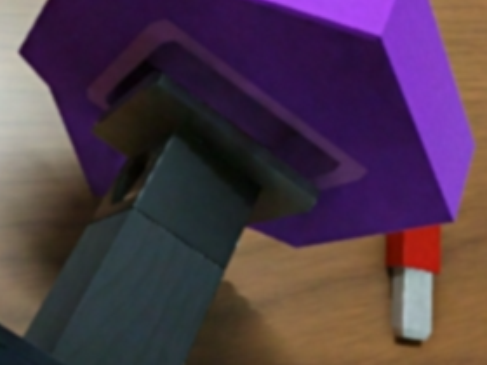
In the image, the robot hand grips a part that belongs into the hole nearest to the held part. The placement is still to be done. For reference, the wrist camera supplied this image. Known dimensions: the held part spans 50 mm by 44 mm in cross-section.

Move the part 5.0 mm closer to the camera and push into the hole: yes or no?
Yes. It's already straight, so go ahead.
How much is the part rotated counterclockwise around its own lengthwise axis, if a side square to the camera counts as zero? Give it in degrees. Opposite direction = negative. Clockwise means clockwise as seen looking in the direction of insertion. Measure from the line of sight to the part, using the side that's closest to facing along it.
-18
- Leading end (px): (202, 150)
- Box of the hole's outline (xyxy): [100, 35, 346, 199]
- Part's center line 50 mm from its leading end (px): (109, 327)
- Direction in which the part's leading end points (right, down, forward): [0.45, -0.77, 0.46]
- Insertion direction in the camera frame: [0.45, -0.77, 0.46]
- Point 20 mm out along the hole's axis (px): (178, 194)
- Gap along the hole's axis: 3.9 mm
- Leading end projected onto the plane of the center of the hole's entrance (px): (208, 138)
